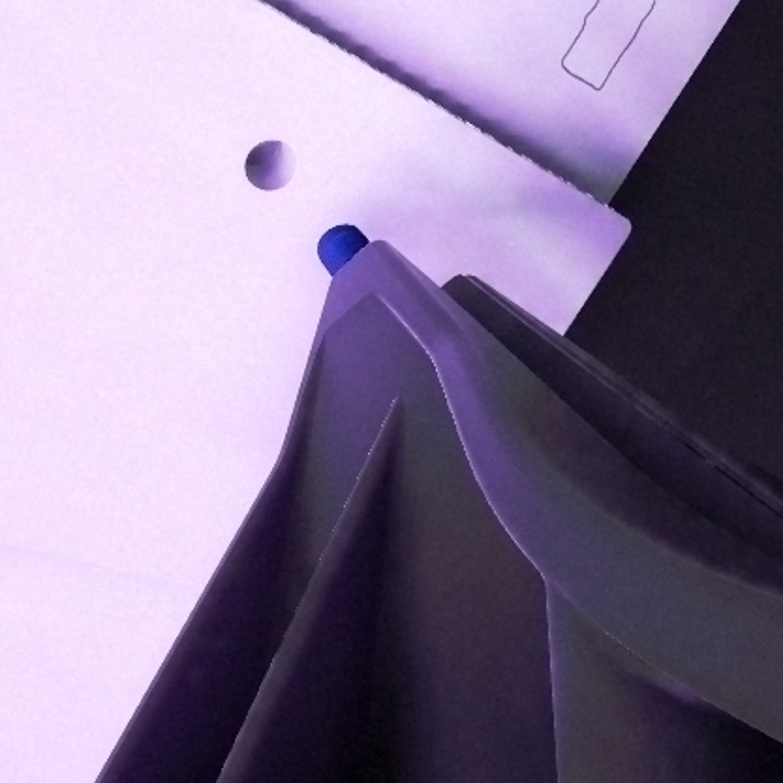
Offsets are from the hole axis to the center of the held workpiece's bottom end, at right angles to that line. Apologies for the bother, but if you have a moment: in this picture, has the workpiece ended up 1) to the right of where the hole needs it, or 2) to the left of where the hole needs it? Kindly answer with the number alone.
1
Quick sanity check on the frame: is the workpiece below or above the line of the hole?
Below
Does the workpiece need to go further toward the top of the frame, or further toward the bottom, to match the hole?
Further toward the top
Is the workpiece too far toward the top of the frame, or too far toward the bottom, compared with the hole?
Too far toward the bottom
